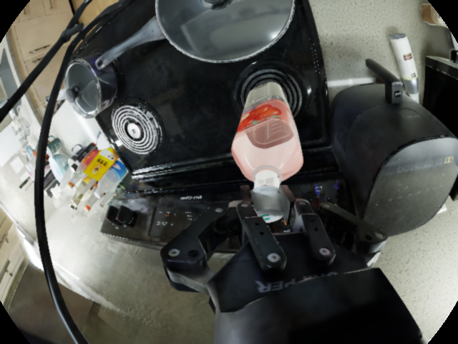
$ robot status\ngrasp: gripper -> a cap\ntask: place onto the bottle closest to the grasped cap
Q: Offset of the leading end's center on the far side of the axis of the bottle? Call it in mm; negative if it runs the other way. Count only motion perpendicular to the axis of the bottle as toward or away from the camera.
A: -5.4

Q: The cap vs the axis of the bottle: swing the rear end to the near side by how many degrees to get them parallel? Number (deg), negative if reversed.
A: 11

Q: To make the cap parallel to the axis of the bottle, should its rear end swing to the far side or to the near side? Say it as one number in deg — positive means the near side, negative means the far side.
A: 11
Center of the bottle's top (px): (266, 193)
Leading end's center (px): (264, 194)
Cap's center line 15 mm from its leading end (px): (266, 208)
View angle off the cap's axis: 60°
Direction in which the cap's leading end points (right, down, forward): [0.00, -0.78, 0.62]
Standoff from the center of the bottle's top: 6.5 mm
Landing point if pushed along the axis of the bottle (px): (264, 189)
